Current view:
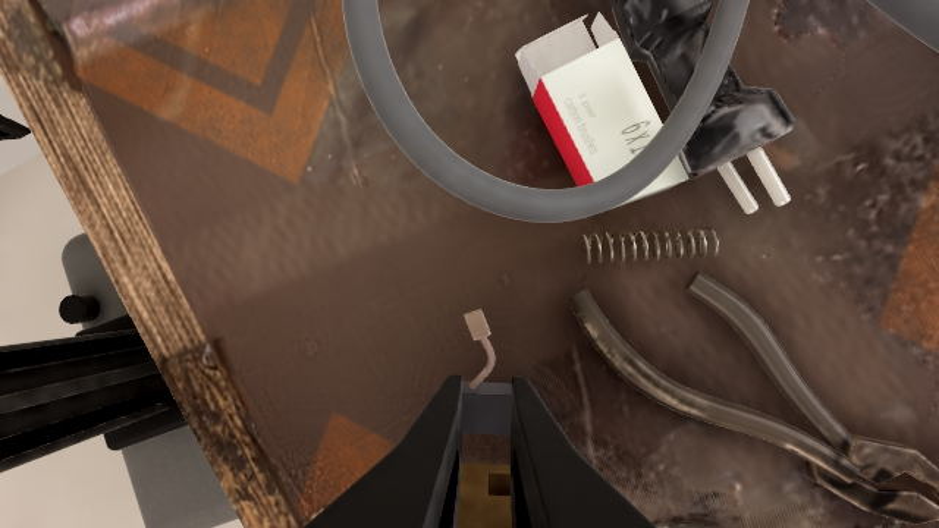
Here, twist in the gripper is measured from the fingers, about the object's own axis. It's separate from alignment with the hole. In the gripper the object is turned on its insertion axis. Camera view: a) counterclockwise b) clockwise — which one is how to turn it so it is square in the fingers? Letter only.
a
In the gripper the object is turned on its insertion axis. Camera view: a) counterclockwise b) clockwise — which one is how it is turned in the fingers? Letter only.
b
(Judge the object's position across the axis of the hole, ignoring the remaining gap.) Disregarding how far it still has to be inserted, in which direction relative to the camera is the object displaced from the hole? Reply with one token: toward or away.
toward
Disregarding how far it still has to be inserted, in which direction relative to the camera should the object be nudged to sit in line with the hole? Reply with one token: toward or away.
away
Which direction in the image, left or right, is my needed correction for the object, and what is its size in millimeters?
Right, 8 mm
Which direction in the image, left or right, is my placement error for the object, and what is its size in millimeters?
Left, 8 mm
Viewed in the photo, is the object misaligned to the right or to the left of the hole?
Left
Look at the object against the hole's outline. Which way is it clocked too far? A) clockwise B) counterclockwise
A
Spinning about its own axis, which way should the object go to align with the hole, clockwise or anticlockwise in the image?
It should go anticlockwise.
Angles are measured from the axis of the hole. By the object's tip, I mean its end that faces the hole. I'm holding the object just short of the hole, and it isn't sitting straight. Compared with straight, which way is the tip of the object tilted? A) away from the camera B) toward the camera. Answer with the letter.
B
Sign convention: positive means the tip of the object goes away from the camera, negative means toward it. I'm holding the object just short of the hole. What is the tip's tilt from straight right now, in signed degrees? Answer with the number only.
-4
